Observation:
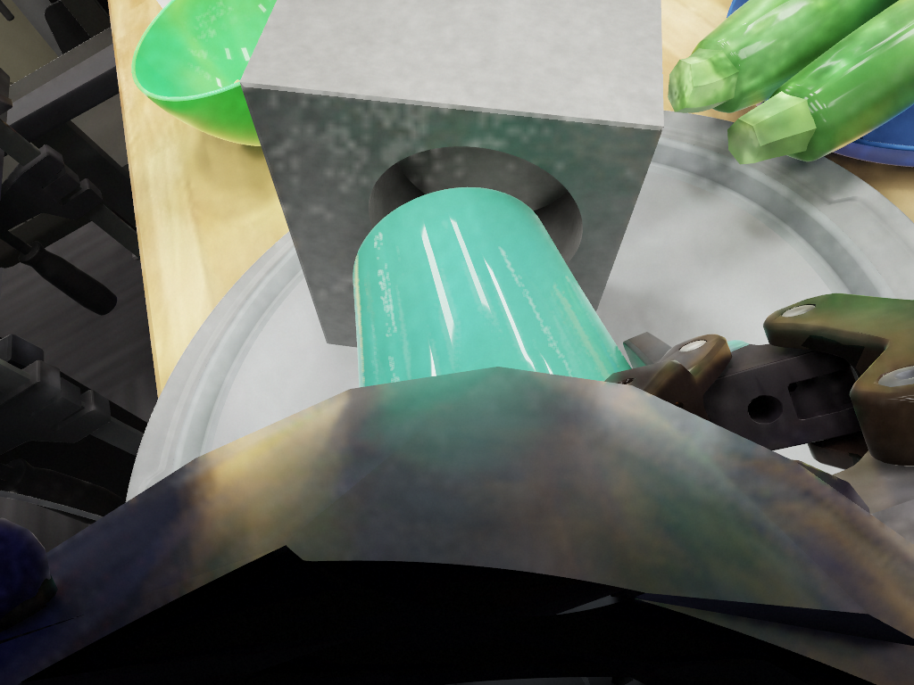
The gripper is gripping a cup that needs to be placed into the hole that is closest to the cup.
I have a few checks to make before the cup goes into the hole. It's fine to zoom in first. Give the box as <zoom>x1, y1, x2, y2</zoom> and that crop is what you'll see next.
<zoom>270, 0, 710, 440</zoom>
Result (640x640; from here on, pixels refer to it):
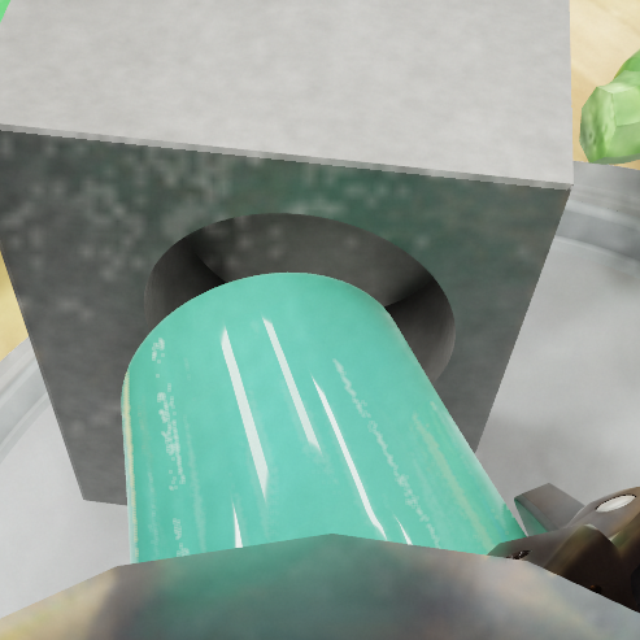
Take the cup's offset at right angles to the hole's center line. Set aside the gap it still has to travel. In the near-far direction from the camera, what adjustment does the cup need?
Move it nearer the camera.
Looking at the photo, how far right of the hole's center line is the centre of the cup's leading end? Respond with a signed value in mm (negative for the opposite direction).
-6.0
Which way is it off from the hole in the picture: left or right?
Left
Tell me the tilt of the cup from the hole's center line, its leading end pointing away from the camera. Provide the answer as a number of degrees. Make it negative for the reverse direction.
7.6
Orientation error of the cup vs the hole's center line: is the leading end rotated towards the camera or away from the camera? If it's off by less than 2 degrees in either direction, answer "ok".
away
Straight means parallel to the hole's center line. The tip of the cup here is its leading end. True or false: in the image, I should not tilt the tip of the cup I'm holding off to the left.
True
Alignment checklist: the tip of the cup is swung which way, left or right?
left
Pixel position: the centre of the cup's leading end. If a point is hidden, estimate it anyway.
(261, 371)
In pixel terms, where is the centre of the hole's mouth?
(297, 331)
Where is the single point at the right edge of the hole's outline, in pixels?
(449, 359)
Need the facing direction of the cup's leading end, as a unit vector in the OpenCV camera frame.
[-0.22, -0.80, 0.56]
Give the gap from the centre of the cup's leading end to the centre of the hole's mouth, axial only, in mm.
10.7 mm
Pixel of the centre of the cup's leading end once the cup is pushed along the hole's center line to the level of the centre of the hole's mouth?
(268, 331)
